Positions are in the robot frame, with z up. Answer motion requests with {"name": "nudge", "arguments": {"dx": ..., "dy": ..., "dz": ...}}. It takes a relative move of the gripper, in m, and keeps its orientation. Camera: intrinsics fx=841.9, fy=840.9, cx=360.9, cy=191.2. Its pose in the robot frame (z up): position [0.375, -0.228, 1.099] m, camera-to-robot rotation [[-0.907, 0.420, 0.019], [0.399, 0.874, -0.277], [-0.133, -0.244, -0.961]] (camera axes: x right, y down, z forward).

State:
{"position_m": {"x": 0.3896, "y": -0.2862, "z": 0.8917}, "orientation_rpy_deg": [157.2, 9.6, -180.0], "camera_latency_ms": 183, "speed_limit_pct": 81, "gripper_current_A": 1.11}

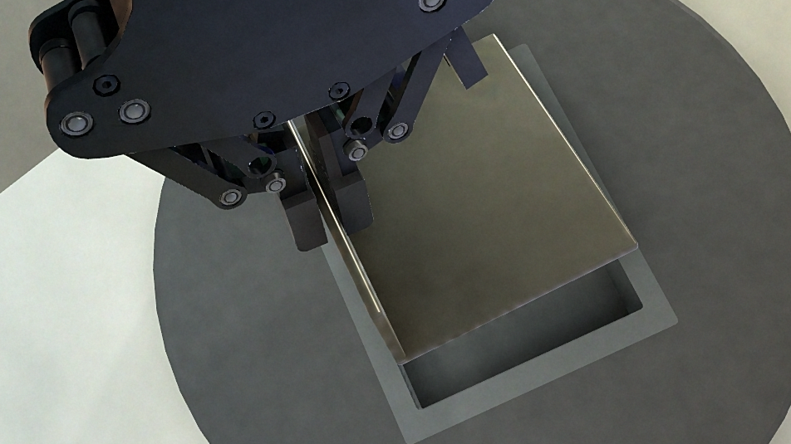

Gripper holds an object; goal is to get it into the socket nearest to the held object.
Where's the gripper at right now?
{"x": 0.3896, "y": -0.2862, "z": 0.8917}
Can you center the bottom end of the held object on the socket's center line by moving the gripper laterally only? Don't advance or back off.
{"name": "nudge", "arguments": {"dx": -0.0012, "dy": 0.0091, "dz": 0.0000}}
